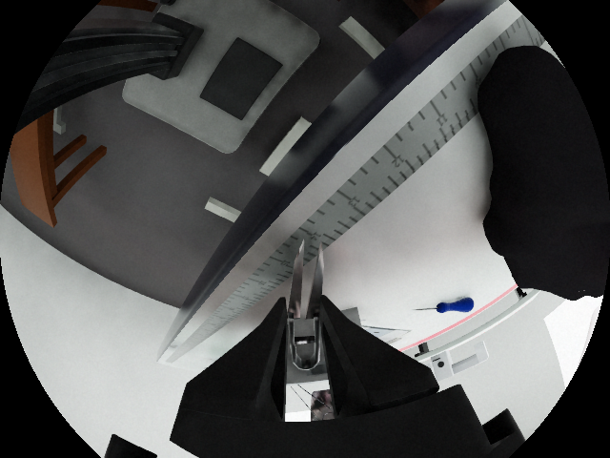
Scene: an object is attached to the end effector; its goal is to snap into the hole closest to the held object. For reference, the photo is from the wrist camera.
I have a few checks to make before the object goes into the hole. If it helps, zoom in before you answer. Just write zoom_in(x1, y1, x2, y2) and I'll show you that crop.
zoom_in(240, 290, 350, 400)
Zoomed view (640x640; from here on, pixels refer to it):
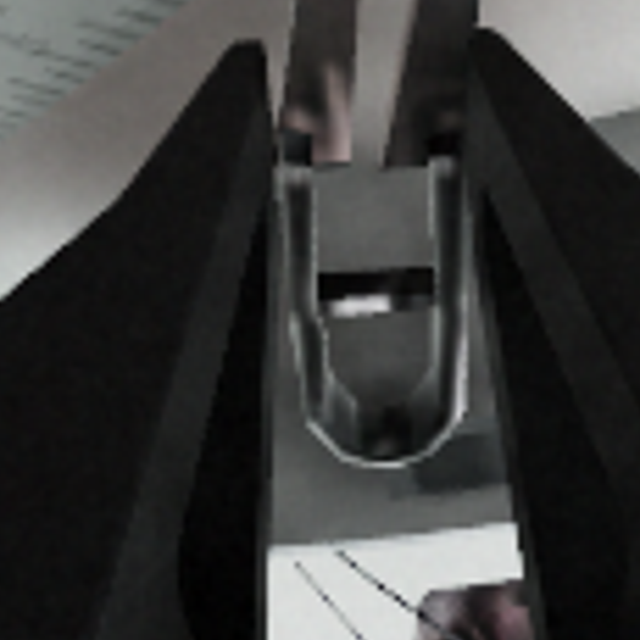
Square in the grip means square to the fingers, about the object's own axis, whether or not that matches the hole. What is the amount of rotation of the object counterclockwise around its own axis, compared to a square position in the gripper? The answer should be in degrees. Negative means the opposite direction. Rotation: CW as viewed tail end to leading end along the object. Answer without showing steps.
0
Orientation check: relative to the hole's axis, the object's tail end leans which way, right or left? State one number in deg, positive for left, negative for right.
-14
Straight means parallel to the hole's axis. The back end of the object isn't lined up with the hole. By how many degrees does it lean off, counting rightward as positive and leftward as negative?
+14°
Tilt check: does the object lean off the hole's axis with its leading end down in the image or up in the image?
Down
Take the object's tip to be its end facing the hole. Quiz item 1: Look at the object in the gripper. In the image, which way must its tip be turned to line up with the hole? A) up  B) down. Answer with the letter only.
A
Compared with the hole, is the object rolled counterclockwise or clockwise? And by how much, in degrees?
Counterclockwise, 1°
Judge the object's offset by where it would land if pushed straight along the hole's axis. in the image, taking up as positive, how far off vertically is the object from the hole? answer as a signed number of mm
+1.8 mm
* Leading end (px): (383, 442)
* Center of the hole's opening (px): (462, 455)
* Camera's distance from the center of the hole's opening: 17.9 cm
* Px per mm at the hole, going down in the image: 6.9
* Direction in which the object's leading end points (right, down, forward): [0.00, 0.90, 0.43]
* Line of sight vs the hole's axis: 13°
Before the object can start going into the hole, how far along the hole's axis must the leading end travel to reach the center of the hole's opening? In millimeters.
Hard to tell when looking along the axis: probably 0 to 9 mm. A side view would help.
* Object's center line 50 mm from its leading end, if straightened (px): (251, 390)
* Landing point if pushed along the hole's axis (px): (392, 445)
